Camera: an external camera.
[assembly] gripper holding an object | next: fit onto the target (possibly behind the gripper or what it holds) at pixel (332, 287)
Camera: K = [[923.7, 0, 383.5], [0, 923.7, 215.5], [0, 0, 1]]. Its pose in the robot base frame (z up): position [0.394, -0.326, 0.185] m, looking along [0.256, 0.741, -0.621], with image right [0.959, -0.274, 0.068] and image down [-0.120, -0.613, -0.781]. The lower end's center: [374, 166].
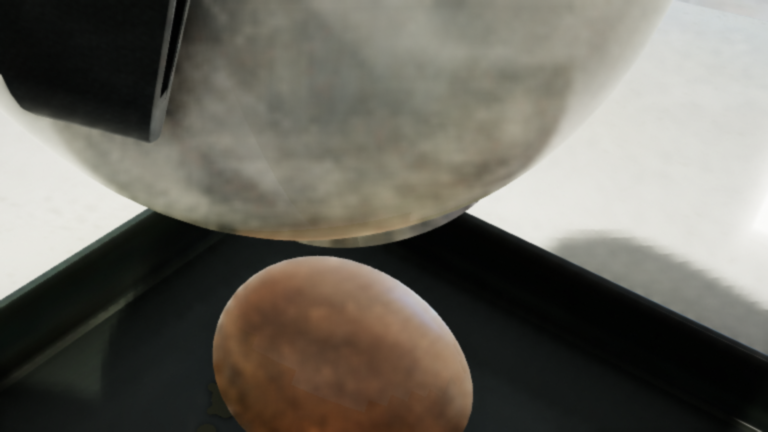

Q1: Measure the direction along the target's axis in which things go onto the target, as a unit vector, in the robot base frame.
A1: [0.00, 0.00, -1.00]
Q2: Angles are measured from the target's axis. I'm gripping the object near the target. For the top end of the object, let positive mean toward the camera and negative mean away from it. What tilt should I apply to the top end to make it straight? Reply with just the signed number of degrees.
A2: 2
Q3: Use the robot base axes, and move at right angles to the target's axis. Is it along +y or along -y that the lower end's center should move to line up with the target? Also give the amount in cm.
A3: +y, 0.24 cm
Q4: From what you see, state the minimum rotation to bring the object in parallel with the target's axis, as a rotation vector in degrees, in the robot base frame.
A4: [6, 13, 0]
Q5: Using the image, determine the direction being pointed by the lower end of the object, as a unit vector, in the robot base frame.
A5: [0.22, -0.11, -0.97]
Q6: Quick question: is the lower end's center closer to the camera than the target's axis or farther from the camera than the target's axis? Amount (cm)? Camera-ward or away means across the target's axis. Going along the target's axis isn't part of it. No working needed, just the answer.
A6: closer, 0.05 cm
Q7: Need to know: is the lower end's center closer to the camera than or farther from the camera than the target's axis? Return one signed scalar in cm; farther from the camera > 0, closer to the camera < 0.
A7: -0.05
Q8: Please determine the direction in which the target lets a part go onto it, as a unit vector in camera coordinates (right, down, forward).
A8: [-0.07, 0.78, 0.62]
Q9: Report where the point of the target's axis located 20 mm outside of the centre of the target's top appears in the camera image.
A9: [336, 207]
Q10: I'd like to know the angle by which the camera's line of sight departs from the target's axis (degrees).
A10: 47°
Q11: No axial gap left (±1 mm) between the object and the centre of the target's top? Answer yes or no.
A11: no
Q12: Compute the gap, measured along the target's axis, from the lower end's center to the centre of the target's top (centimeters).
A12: 2.98 cm
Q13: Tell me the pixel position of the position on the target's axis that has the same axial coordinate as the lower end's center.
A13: [338, 162]
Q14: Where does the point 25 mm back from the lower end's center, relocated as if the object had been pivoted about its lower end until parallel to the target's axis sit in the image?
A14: [384, 38]
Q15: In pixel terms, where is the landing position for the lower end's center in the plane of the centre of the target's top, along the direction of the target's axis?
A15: [365, 291]
